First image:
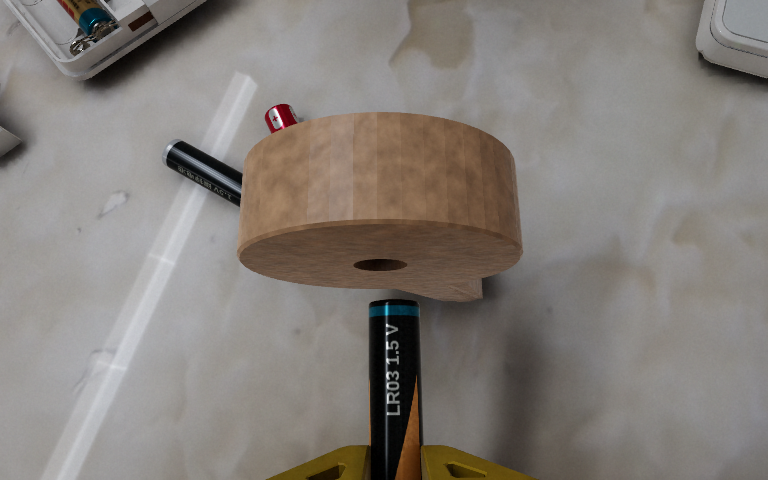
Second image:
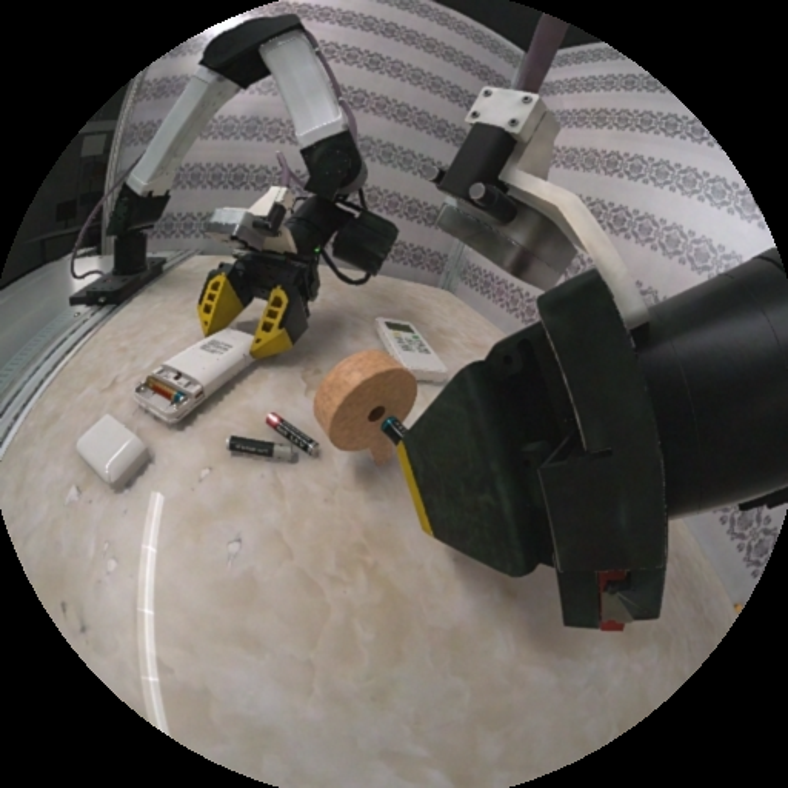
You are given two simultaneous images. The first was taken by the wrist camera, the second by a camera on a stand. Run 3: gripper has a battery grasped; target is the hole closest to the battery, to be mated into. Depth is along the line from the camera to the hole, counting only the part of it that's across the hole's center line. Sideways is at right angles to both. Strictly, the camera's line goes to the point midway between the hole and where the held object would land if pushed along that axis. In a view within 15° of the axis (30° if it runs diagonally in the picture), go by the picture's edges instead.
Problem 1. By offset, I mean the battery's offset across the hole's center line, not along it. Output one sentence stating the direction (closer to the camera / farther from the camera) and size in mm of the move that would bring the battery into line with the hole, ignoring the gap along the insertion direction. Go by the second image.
Move it 3 mm closer to the camera.

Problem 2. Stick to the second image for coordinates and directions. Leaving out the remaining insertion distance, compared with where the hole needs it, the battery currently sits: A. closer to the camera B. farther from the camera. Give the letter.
B

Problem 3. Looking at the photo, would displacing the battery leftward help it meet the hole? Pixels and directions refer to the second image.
Yes

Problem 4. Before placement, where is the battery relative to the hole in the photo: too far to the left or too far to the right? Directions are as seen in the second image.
It's too far to the right.

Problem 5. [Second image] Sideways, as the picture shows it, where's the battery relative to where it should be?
Too far right
